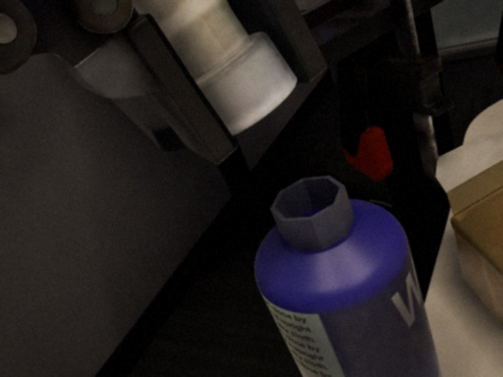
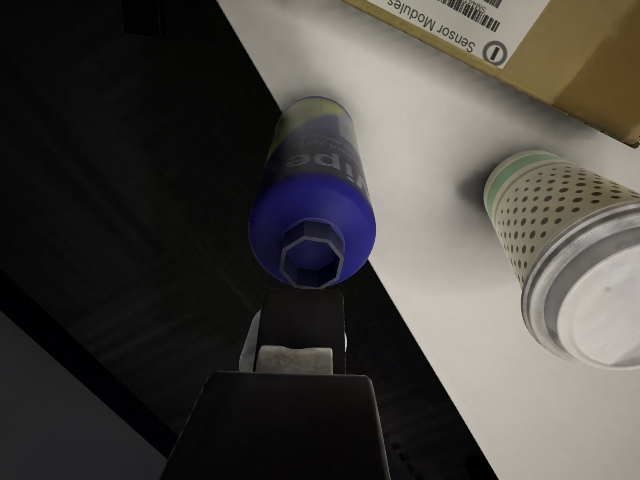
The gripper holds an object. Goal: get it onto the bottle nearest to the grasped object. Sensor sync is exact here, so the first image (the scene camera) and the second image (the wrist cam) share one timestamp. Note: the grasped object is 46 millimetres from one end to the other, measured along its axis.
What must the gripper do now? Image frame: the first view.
Tilt the object's back end 13° right and 5° closer to the camera, pivoting on its leading end. Move the object 5.5 mm right. Then push it straight on.
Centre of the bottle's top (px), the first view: x=306, y=197
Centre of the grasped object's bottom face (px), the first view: x=252, y=108
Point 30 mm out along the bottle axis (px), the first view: x=274, y=110
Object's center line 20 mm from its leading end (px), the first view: x=209, y=46
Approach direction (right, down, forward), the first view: [0.35, 0.80, 0.49]
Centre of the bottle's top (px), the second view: x=311, y=264
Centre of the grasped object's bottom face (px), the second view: x=298, y=335
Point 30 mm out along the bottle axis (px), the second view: x=310, y=317
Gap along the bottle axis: 32.6 mm
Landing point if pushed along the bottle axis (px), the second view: x=302, y=274
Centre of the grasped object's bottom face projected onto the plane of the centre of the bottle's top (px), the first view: x=289, y=202
